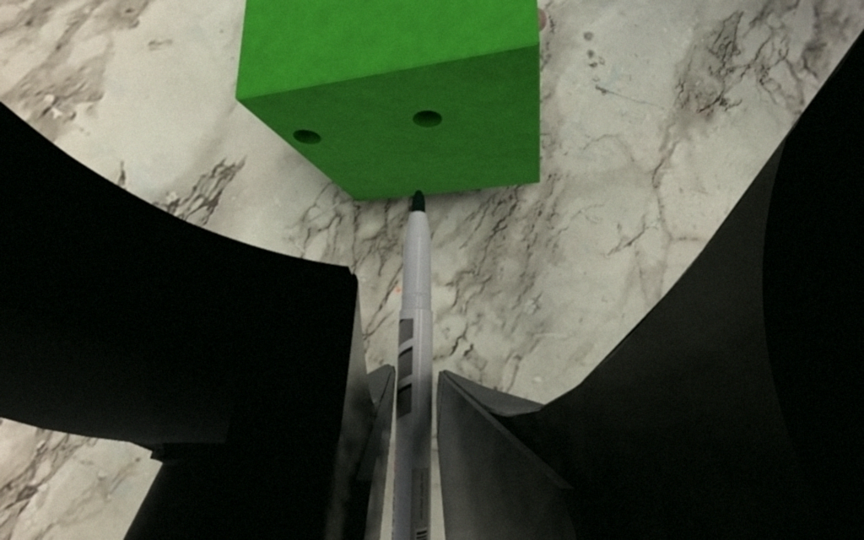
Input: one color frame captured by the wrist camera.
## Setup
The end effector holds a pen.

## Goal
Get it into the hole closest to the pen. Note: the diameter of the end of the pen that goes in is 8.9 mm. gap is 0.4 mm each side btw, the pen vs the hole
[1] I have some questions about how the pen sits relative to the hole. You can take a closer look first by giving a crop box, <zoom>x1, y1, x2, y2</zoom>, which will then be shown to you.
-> <zoom>310, 70, 540, 300</zoom>
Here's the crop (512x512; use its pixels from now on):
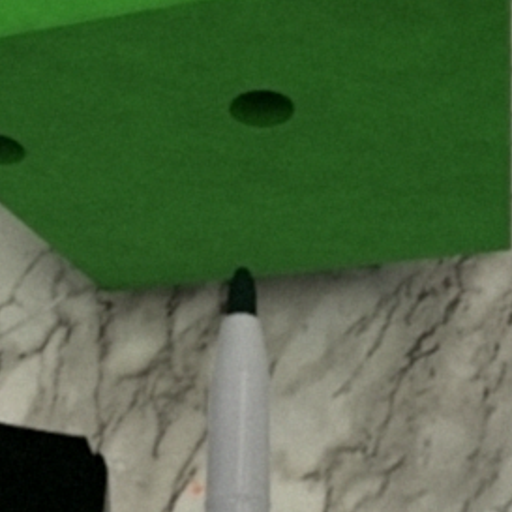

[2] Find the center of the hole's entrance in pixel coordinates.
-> x=261, y=109

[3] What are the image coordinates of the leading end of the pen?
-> x=242, y=266

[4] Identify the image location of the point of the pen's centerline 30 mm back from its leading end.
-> x=238, y=463

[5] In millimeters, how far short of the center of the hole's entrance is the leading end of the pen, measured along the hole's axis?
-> 23.1 mm

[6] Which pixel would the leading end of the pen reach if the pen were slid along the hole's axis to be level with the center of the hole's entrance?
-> x=243, y=124

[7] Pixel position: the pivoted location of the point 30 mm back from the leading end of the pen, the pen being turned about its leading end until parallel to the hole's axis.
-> x=241, y=466

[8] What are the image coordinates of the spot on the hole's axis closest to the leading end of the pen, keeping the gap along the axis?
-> x=261, y=254

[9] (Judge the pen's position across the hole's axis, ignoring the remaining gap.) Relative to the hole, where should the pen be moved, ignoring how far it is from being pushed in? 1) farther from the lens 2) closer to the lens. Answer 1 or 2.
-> 2

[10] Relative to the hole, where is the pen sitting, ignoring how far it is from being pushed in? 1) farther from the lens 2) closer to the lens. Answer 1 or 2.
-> 1

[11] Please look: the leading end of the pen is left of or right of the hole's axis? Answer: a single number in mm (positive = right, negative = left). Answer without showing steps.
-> -2.7

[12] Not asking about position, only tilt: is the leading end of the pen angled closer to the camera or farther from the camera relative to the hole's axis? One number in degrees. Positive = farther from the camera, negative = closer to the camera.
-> +3.7

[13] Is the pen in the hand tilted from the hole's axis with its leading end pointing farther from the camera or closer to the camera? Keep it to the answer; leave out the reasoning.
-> farther

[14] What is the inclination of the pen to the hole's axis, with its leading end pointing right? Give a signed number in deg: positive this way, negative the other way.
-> +0.8

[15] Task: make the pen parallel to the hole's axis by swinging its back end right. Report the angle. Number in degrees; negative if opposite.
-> +0.8

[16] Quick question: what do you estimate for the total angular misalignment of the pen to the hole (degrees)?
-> 3.8°
